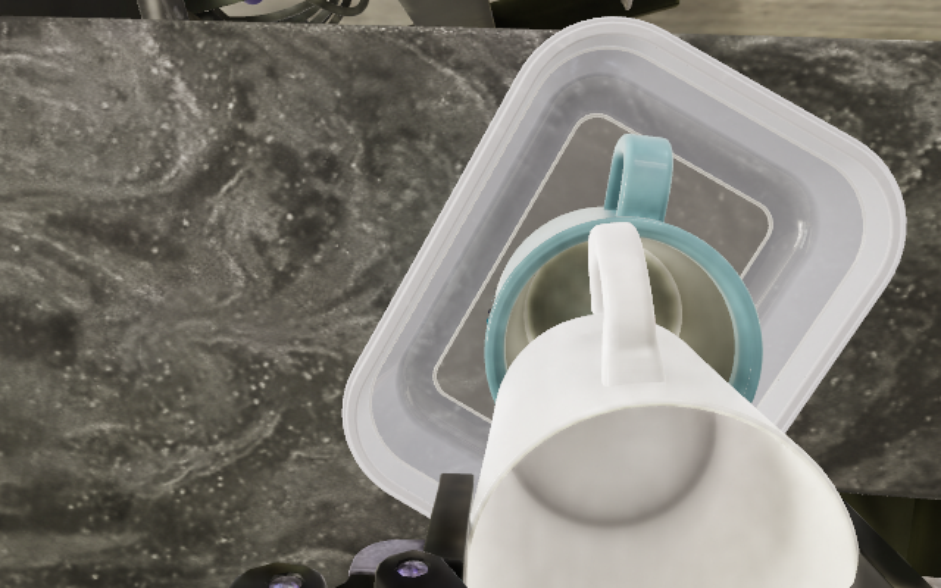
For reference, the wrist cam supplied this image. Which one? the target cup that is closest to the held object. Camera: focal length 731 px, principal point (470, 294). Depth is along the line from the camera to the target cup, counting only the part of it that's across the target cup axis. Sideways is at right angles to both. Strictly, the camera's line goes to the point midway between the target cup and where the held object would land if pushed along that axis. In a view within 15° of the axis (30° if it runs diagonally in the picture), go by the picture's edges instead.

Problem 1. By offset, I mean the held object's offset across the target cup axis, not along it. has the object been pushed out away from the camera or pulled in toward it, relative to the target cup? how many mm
pushed out away from the camera, 16.0 mm

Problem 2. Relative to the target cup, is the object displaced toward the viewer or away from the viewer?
Away from the viewer

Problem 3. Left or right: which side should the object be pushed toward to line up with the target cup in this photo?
right

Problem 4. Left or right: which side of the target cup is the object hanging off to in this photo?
left

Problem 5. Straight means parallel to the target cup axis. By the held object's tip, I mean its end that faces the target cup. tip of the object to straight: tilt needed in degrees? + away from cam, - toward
+4°

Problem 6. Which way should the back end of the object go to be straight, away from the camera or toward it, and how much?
Toward the camera, 4 degrees.
